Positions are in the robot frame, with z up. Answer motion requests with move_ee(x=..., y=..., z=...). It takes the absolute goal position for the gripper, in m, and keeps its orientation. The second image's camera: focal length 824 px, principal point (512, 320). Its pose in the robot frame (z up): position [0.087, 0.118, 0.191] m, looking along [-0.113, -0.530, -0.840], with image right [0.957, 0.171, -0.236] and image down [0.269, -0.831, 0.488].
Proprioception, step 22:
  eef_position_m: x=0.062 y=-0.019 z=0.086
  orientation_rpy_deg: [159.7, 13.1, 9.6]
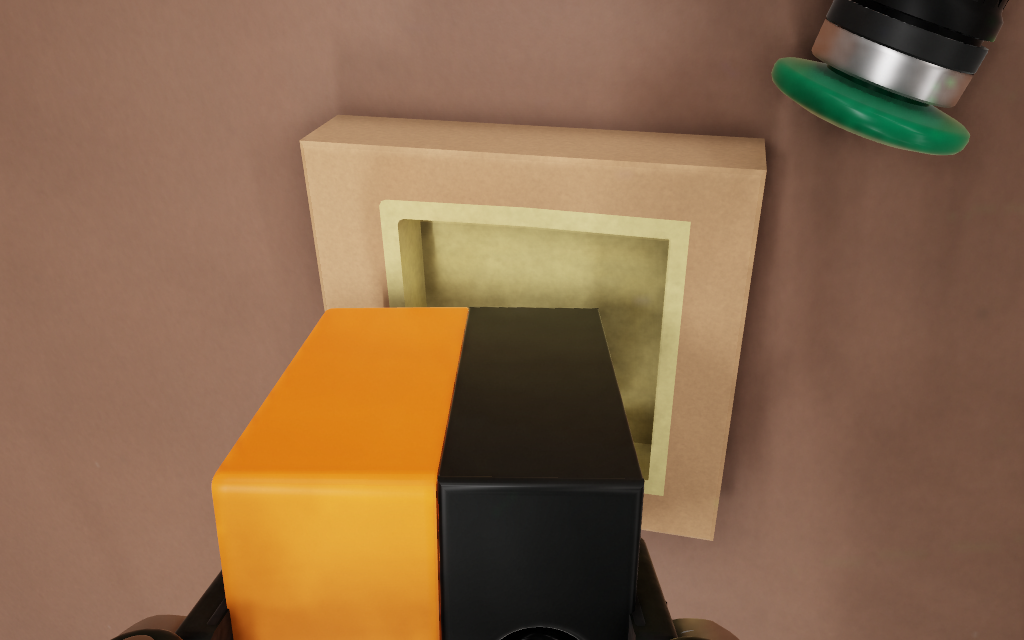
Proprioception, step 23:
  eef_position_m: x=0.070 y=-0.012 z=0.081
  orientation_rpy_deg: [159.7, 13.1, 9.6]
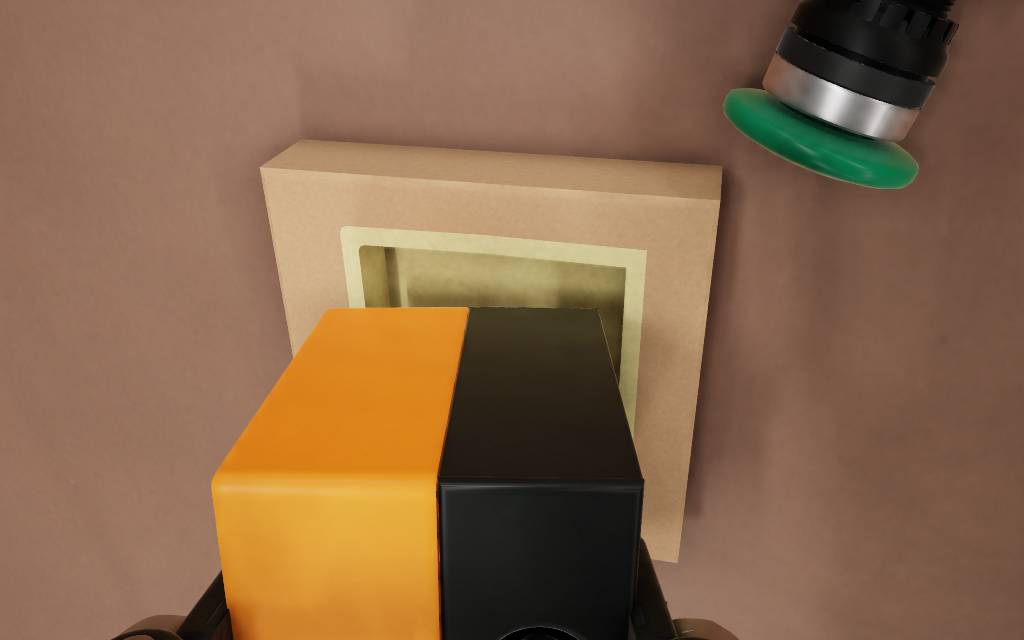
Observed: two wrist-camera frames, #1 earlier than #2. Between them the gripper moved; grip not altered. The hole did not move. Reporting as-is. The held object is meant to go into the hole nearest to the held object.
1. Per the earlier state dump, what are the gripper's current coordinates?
x=0.070 y=-0.012 z=0.081
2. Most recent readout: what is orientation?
[159.7, 13.1, 9.6]
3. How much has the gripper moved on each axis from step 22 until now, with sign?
x=0.008 y=0.007 z=-0.005
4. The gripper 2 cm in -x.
move_ee(x=0.050, y=-0.012, z=0.081)
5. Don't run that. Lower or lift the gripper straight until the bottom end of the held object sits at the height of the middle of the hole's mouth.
move_ee(x=0.070, y=-0.012, z=0.067)
